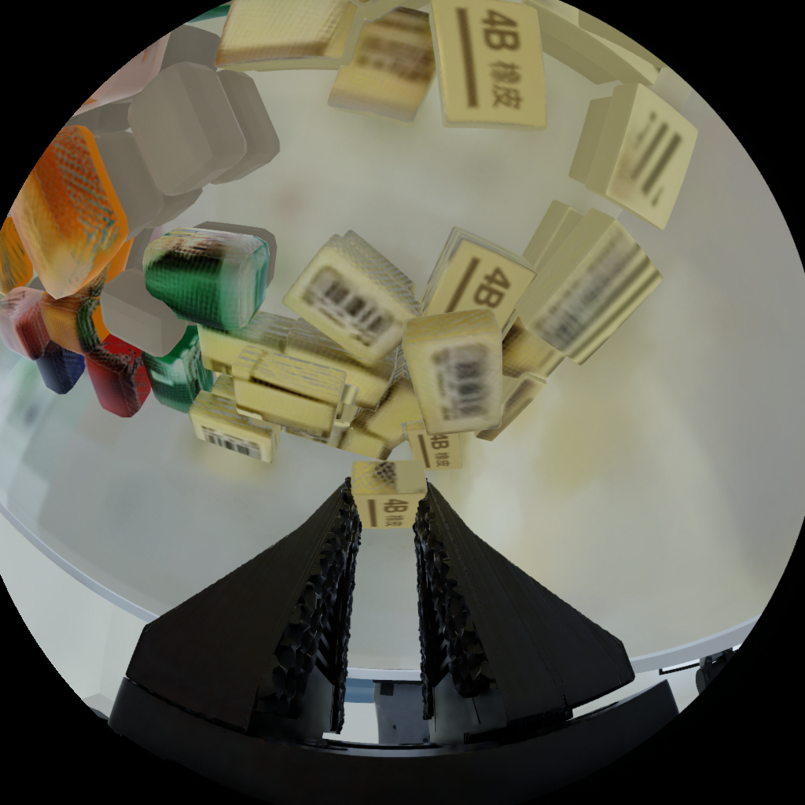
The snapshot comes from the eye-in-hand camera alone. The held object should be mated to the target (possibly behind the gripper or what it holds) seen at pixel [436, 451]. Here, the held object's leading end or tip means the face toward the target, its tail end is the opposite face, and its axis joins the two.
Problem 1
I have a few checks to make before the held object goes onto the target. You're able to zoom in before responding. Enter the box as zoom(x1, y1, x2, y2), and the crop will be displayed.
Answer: zoom(260, 330, 520, 590)
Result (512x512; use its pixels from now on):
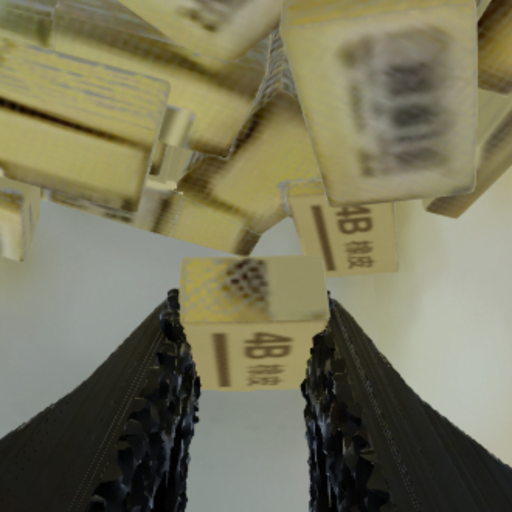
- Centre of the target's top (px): (347, 239)
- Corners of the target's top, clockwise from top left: (283, 196), (394, 186), (400, 273), (309, 280)
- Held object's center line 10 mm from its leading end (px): (253, 356)
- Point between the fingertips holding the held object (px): (253, 321)
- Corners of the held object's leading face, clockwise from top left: (179, 254), (323, 251), (305, 336), (195, 339)
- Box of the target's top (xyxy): [283, 186, 400, 280]
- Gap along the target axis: 13.9 mm
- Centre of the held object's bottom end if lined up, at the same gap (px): (348, 306)
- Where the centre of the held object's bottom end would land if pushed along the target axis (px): (257, 235)

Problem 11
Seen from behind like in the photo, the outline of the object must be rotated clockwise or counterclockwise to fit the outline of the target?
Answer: counterclockwise

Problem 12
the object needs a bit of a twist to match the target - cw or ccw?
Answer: ccw

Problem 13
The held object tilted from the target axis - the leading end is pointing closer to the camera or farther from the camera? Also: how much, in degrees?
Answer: Closer, 2°

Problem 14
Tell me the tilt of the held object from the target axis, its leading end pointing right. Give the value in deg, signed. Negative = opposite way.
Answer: -6

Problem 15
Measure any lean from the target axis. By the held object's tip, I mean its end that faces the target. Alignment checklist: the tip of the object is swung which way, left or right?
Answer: left
